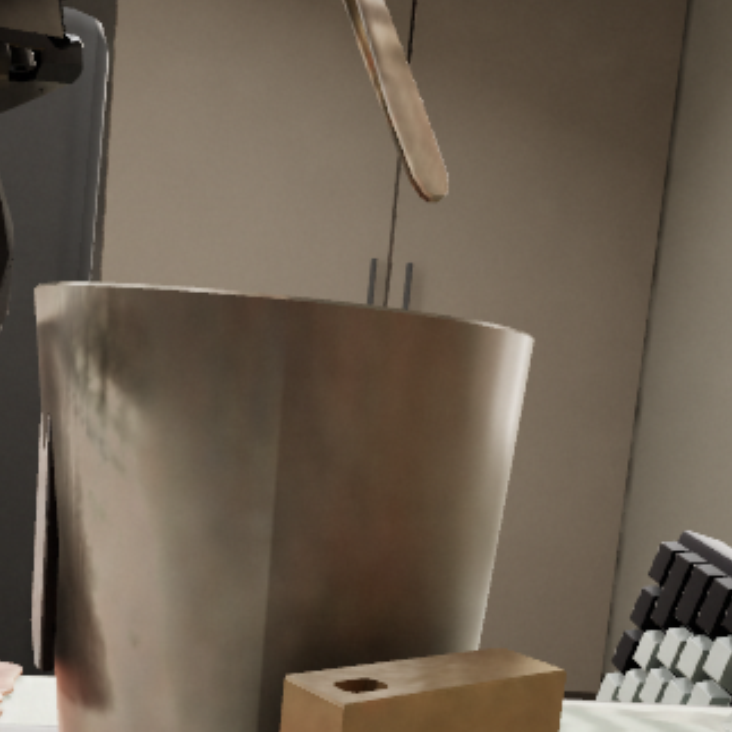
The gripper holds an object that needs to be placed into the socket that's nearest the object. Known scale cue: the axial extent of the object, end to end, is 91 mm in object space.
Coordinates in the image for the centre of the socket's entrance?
[360, 685]
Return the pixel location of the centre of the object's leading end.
[436, 199]
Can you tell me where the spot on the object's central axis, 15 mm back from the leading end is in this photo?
[397, 94]
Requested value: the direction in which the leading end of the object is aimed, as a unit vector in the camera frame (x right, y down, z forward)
[0.33, 0.94, -0.11]
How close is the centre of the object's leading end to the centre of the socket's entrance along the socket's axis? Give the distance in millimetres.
65 mm
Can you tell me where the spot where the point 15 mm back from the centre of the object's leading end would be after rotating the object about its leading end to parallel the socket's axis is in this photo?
[448, 77]
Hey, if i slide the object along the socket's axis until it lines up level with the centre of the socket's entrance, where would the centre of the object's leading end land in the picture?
[387, 690]
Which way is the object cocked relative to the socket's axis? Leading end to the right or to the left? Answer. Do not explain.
right
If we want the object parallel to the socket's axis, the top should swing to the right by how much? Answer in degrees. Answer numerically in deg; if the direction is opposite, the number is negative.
25
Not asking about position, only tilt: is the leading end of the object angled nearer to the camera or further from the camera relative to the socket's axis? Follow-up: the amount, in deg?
nearer, 14 degrees
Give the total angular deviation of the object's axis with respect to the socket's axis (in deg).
28 degrees
